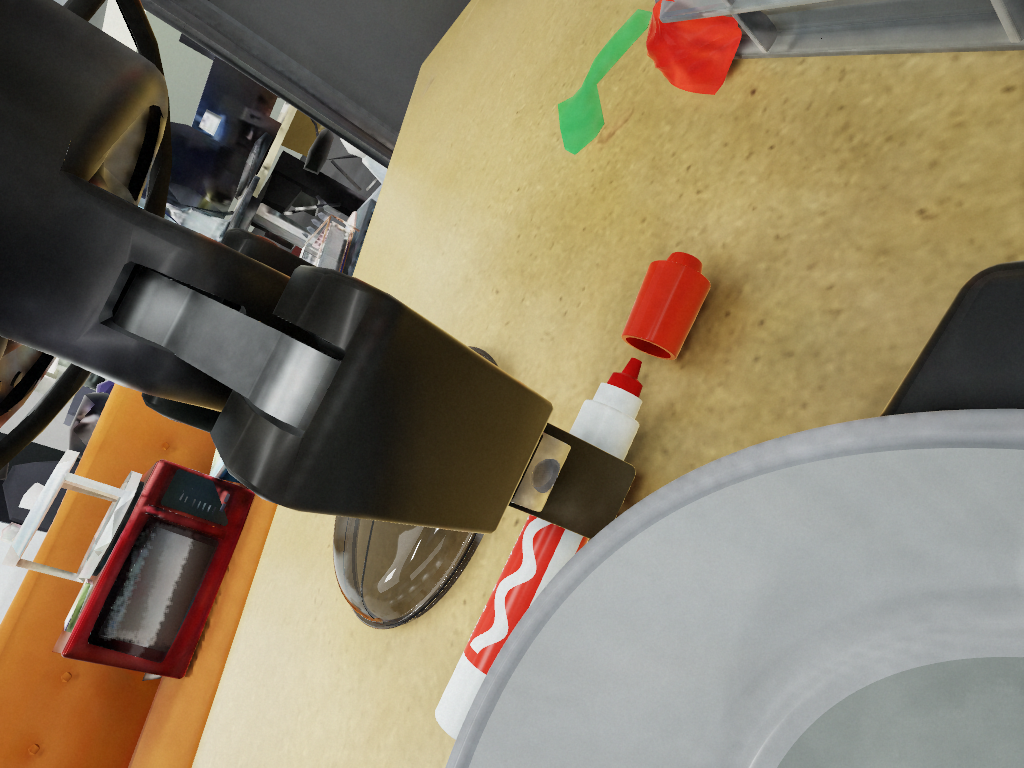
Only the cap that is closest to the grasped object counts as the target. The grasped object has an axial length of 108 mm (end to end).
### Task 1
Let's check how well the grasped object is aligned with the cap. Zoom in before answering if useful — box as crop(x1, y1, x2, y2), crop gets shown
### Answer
crop(550, 310, 720, 480)
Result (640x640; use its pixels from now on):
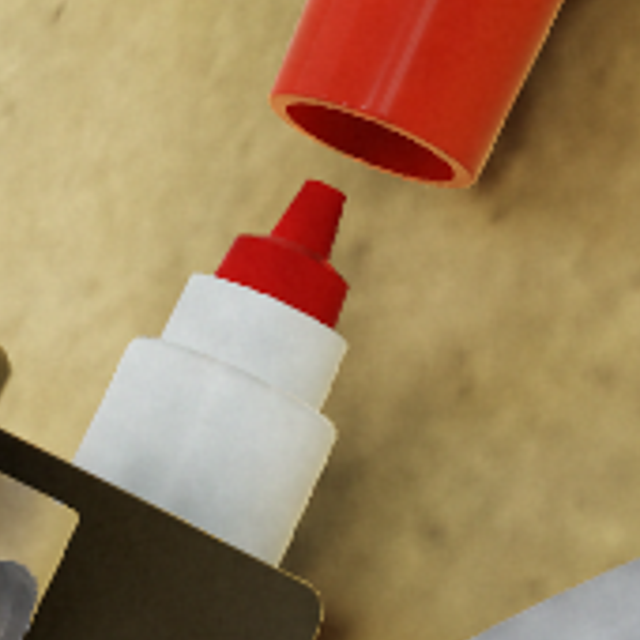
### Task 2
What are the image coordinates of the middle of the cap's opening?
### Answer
x=369, y=142
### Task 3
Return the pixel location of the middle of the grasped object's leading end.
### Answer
x=326, y=188
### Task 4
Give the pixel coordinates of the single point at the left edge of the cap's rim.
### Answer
x=285, y=107
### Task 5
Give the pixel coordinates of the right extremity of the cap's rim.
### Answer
x=454, y=177
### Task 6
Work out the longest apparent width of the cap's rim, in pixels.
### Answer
181
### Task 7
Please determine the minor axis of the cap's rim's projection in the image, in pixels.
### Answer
40
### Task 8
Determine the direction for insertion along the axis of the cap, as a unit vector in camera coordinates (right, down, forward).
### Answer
[0.41, -0.91, 0.08]
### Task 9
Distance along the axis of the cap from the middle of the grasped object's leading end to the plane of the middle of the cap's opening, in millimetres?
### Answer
4.8 mm
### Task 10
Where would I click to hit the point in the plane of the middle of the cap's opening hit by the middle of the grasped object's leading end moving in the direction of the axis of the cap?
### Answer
x=352, y=129
